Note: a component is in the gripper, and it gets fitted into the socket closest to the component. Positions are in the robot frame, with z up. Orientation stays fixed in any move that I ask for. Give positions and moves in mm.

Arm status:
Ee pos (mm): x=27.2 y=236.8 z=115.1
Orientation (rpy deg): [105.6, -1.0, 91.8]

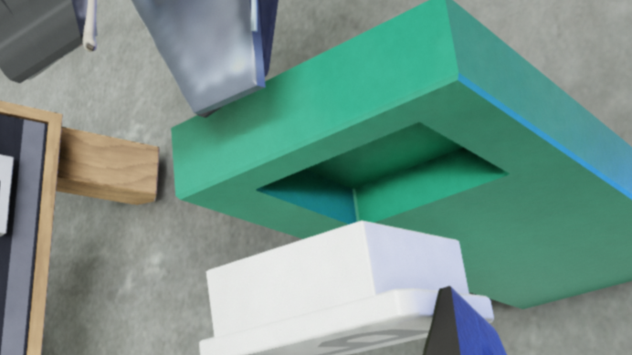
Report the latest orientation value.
[105.6, -1.0, 91.8]
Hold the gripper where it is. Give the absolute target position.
x=27.2 y=236.8 z=115.1
